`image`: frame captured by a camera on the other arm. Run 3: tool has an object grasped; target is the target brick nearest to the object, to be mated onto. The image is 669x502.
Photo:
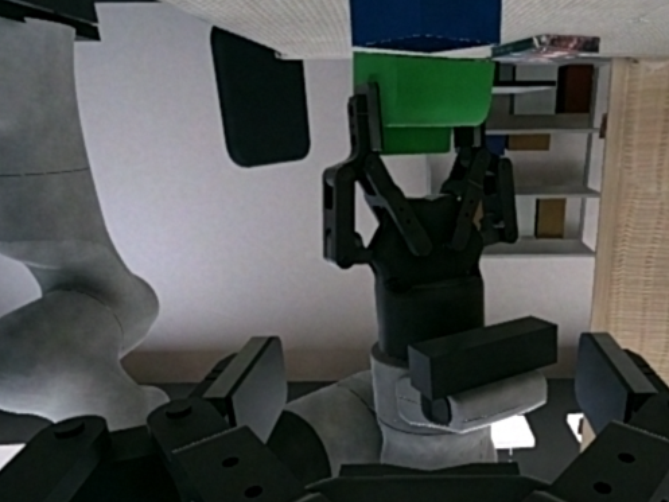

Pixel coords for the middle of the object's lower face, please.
(422, 56)
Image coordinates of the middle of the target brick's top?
(425, 45)
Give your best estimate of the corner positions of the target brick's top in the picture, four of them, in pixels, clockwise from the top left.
(351, 46), (421, 34), (500, 44), (428, 53)
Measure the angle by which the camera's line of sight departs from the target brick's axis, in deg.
84 degrees
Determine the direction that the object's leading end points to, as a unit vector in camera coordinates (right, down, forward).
[0.06, -0.88, -0.46]
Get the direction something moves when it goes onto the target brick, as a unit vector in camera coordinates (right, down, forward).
[-0.01, -0.93, -0.36]
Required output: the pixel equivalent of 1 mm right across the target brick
1.7
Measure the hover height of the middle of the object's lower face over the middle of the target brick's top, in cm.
0.58 cm
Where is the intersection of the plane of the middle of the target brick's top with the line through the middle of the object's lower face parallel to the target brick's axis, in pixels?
(421, 45)
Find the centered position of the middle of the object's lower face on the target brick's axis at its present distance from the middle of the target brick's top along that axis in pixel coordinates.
(425, 56)
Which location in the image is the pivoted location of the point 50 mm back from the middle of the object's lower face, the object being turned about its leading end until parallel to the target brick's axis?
(423, 144)
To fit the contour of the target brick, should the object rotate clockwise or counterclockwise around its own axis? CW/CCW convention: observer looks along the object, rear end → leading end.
Clockwise
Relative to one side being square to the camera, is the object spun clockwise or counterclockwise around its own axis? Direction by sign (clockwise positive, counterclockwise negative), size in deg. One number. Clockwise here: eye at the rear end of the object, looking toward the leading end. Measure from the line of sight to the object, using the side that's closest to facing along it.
29
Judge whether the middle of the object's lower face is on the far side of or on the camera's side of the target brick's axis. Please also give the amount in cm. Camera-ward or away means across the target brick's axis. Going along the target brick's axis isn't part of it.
Unclear from this view: probably between 2.30 cm to the camera's side and 0.30 cm to the far side. I'd look again from closer, or from another side.
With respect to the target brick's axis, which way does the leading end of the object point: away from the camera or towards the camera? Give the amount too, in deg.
Towards, 7 degrees
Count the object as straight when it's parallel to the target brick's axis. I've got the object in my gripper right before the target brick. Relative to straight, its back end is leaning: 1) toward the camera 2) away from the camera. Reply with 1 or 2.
2
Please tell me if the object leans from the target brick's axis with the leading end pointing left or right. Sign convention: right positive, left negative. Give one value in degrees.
4
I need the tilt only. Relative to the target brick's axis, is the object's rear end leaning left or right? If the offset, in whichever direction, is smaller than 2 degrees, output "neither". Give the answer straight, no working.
Left
